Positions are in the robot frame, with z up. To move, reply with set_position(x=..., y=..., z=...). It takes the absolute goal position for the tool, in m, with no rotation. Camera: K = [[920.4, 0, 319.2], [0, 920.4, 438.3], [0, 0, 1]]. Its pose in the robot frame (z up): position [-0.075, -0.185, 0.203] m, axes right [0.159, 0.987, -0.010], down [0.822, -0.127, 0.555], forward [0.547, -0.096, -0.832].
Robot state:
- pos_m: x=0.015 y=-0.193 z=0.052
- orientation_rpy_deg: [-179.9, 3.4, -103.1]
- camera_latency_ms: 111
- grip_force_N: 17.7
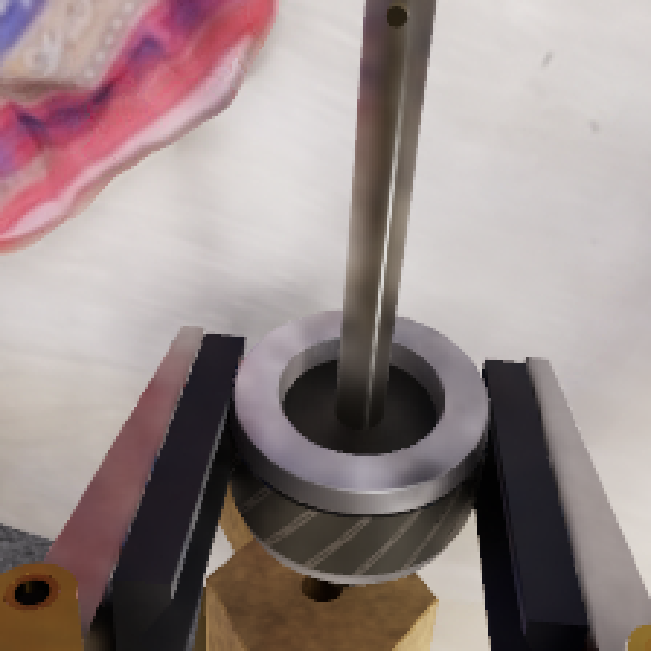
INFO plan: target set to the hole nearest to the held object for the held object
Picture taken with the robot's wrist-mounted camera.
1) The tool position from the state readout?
x=0.015 y=-0.193 z=0.052
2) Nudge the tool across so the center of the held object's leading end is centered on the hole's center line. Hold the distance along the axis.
set_position(x=0.014, y=-0.197, z=0.052)
